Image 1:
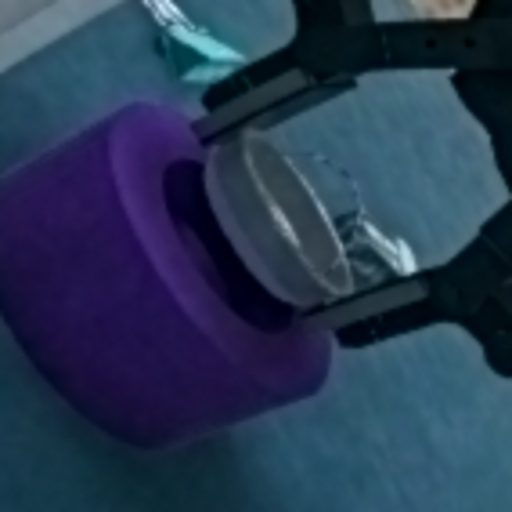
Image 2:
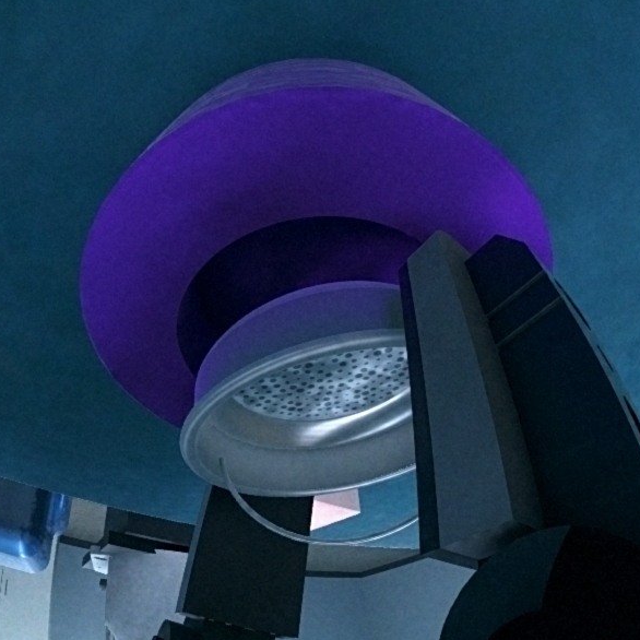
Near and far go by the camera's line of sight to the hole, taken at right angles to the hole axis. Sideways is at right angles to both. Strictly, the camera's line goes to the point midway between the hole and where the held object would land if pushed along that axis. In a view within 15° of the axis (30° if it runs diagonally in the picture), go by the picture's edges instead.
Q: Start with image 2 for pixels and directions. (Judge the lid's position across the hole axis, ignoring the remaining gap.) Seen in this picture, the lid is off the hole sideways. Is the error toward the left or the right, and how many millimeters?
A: Toward the right, 1 mm
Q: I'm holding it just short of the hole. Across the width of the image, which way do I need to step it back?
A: To the left.
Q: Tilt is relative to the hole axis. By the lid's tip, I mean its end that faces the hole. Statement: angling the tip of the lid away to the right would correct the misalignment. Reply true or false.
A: true
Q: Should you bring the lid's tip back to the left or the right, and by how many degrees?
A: The right, 6°
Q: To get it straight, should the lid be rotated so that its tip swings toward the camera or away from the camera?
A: Away from the camera
